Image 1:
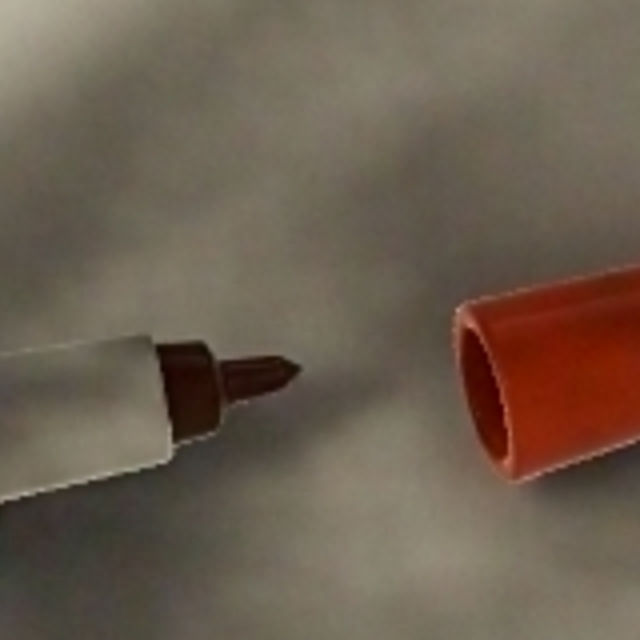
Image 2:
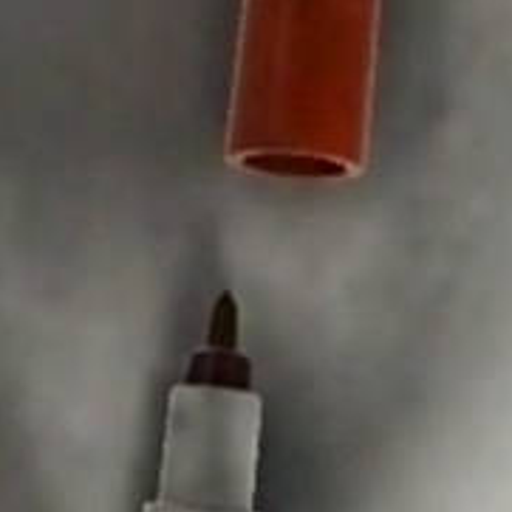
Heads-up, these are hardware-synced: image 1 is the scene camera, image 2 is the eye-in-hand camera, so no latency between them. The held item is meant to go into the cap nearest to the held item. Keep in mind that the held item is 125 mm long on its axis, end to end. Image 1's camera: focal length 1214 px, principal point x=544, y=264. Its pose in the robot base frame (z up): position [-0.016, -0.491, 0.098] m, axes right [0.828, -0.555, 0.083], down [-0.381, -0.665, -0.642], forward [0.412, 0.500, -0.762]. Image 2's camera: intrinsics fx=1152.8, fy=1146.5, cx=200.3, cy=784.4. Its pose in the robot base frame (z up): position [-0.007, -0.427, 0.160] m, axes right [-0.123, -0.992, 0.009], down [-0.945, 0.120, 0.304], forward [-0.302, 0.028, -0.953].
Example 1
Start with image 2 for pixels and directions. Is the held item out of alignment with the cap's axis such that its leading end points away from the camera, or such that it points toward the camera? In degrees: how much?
away, 5 degrees
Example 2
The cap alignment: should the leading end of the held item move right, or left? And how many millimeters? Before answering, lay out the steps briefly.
Leading end at x=227, y=288, cap at x=294, y=165
Gap along the axis ≈ 14.1 mm
Pushed straight in, it lands at x=239, y=157
Its miss has a component of 55.4 px left
Scale that way ≈ 8.56 px/mm
Offset = 55.4 / 8.56 = 6.5 mm
Answer: right, 6.5 mm
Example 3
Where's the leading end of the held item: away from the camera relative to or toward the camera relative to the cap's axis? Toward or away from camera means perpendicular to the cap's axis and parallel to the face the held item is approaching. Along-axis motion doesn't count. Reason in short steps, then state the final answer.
Image 2: leading end at x=227, y=288, cap at x=294, y=165
Image 1: leading end at x=305, y=367, cap at x=482, y=394
Let g be the gap along the axis, d the offset away from image 2's camera, and s the offset to the right in image 2
s ≈ -6.5 mm
In image 2 it looks 13.5 mm out along the axis: 0.98 g + 0.19 d = 13.5
In image 1 it looks -6.4 mm across the axis (down is positive): 0.56 d + 0.83 s = -6.4
Solving: g = 14.1 mm, d = -1.8 mm
Answer: toward
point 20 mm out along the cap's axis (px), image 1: x=256, y=457
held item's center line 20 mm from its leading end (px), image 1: x=60, y=415
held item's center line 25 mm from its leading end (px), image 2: x=205, y=500
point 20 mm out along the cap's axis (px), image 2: x=275, y=346
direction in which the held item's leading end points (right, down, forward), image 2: [0.10, -0.97, -0.21]
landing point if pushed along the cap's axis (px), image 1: x=459, y=327
